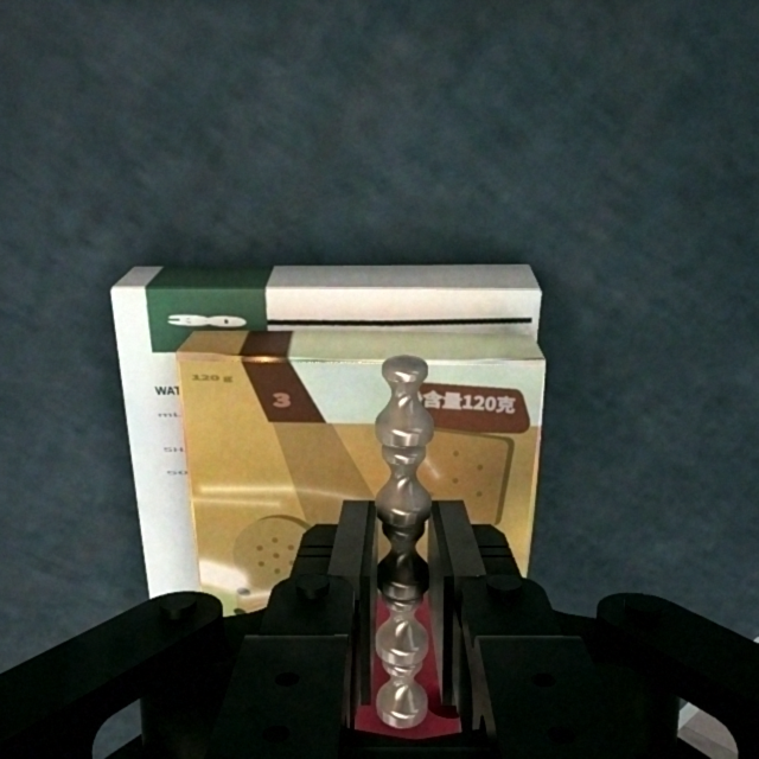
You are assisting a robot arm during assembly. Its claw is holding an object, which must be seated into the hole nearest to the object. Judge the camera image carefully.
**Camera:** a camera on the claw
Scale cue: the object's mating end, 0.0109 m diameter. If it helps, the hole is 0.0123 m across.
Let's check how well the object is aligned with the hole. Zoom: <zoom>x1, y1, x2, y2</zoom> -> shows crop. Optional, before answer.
<zoom>290, 509, 540, 759</zoom>
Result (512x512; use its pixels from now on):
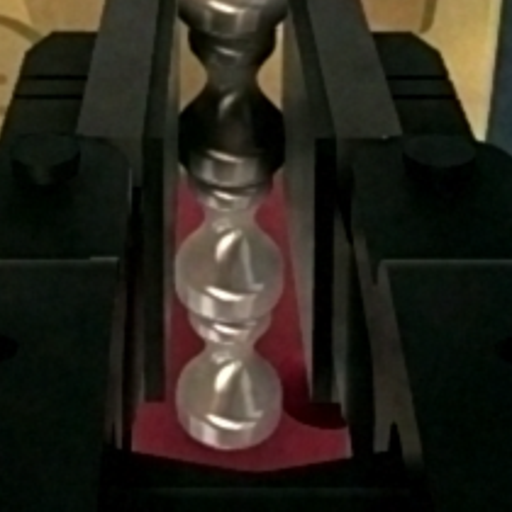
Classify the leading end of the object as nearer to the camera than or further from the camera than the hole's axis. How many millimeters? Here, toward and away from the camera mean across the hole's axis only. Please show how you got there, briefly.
Leading end at x=229, y=415, hole at x=327, y=386
Gap along the axis ≈ 6.3 mm
Pushed straight in, it lands at x=228, y=460
Its miss has a component of 79.4 px nearer to the camera
Scale that way ≈ 7.12 px/mm
Offset = 79.4 / 7.12 = 11.2 mm
=> nearer, 11.2 mm
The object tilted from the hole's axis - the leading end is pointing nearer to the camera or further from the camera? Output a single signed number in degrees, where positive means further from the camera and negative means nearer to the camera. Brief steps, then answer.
Leading end at x=229, y=415
30 mm back along its center line: x=231, y=173
If it were straight, that would be at x=231, y=182
The difference has a component of 8.6 px further from the camera
At about 6.53 px/mm, that's 8.6 / 6.53 = 1.3 mm
Its back end leans asin(1.3 / 30) = 2° that way, so its leading end points nearer to the camera
=> -2
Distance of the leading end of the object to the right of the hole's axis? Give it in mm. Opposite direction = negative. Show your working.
Leading end at x=229, y=415, hole at x=327, y=386
Gap along the axis ≈ 6.3 mm
Pushed straight in, it lands at x=228, y=460
Its miss has a component of 97.1 px to the left
Scale that way ≈ 9.22 px/mm
Offset = 97.1 / 9.22 = 10.5 mm
=> -10.5
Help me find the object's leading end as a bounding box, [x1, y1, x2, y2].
[176, 377, 281, 454]
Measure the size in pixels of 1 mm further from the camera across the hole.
6.7
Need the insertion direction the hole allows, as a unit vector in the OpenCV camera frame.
[0.00, 0.92, 0.39]
